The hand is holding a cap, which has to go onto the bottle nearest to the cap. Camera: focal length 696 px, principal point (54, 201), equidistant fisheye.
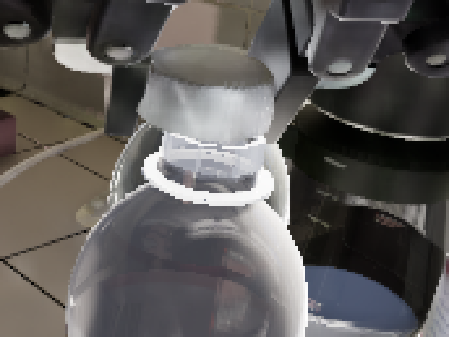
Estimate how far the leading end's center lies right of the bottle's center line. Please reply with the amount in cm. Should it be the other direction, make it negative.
-0.30
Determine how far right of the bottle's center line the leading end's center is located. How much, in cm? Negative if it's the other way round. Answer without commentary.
-0.30
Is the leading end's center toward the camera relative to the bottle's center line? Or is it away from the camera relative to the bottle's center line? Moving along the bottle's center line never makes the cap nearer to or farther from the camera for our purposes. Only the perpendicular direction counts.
Toward
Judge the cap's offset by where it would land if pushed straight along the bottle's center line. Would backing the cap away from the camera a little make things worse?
No
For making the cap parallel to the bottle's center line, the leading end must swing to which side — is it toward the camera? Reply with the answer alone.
Yes
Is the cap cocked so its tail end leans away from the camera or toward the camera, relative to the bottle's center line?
Toward
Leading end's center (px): (203, 113)
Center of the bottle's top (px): (214, 129)
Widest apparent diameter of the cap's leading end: 136 px
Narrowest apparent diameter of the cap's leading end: 51 px
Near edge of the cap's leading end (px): (199, 141)
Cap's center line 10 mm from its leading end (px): (209, 70)
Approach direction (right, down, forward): [-0.05, 0.90, 0.44]
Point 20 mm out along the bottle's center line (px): (225, 46)
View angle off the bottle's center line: 71°
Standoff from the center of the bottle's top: 0.62 cm
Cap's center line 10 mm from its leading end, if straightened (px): (208, 69)
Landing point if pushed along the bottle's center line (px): (200, 139)
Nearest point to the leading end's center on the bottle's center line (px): (218, 104)
